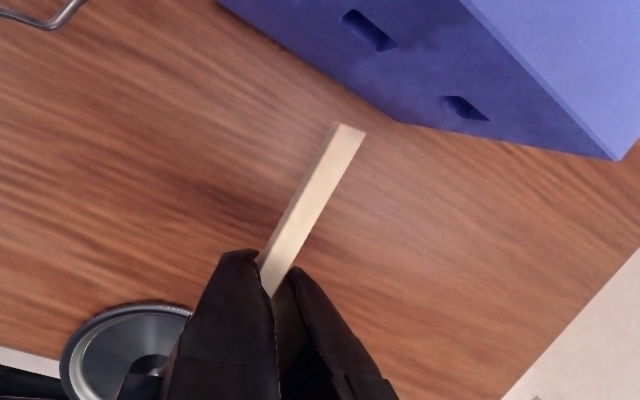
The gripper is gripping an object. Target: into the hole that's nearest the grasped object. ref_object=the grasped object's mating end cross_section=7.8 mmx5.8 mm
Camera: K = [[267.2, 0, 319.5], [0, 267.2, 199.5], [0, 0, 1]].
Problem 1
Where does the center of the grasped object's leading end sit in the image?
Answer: [351, 124]
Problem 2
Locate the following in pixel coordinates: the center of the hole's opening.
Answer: [367, 33]
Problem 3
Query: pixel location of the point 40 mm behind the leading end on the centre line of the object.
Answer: [281, 254]
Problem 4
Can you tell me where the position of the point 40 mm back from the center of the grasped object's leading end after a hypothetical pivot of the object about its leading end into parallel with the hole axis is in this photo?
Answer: [281, 252]
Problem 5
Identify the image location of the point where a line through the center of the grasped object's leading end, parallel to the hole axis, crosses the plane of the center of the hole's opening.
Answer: [389, 55]
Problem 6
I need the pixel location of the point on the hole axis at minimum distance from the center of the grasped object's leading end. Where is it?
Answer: [327, 109]
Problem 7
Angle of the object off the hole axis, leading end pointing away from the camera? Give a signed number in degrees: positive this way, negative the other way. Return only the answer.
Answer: 2
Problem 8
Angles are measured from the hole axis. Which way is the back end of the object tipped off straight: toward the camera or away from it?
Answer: The back end is tipped toward the camera.
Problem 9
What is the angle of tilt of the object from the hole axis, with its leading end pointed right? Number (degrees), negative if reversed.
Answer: 0
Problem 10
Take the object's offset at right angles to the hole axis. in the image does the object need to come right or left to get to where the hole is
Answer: left
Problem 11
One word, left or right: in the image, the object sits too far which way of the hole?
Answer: right
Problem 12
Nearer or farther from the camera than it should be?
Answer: farther
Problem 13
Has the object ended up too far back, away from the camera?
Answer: Yes
